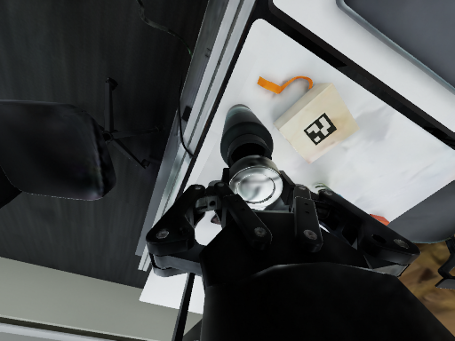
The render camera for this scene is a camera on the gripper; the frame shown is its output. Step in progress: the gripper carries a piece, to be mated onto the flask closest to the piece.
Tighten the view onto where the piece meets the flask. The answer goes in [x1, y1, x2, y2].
[190, 100, 320, 230]
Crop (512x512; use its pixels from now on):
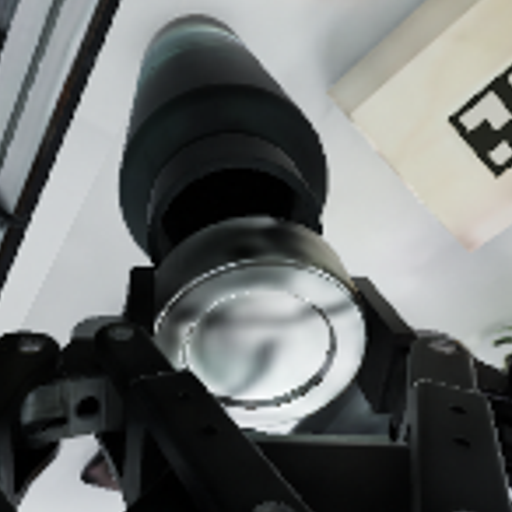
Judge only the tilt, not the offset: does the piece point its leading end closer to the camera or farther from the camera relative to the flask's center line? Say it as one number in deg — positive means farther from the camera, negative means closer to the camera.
-4
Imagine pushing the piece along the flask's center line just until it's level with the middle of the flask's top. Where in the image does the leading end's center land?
(245, 294)
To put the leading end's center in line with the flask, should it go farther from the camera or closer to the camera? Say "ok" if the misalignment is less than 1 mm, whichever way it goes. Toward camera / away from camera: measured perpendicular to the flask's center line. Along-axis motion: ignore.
closer
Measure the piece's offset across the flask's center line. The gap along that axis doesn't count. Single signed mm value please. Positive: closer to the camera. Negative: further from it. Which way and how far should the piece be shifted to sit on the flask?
17.9
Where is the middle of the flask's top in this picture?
(234, 241)
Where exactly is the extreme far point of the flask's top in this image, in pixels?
(250, 312)
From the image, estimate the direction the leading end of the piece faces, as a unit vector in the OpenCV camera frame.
[0.01, -0.54, 0.84]
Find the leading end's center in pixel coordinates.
(247, 303)
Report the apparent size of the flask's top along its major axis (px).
177 px
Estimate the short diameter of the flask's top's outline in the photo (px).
156 px
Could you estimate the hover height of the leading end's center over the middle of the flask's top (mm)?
5.0 mm
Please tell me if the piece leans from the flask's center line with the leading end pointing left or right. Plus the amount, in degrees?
0 degrees
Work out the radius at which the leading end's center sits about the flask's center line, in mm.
17.9 mm
